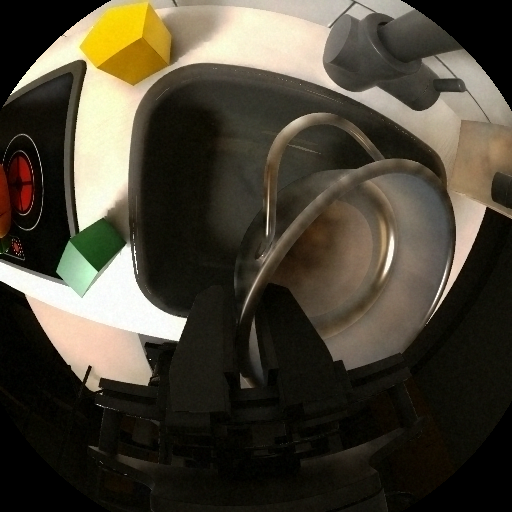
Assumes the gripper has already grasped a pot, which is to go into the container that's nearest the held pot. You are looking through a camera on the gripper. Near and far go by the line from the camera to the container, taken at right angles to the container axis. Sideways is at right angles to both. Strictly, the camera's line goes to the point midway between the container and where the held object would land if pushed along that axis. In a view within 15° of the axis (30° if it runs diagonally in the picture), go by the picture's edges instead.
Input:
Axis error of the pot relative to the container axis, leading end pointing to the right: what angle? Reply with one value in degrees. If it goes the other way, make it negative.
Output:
-10

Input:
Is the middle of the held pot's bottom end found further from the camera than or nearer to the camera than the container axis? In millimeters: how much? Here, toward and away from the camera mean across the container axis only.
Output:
further, 14 mm

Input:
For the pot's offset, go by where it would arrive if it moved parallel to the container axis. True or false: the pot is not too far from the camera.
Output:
False
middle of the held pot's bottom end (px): [324, 265]
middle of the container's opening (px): [313, 232]
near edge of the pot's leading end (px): [277, 205]
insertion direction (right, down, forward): [-0.07, -0.48, 0.88]
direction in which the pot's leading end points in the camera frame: [-0.22, -0.38, 0.90]
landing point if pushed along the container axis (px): [316, 253]
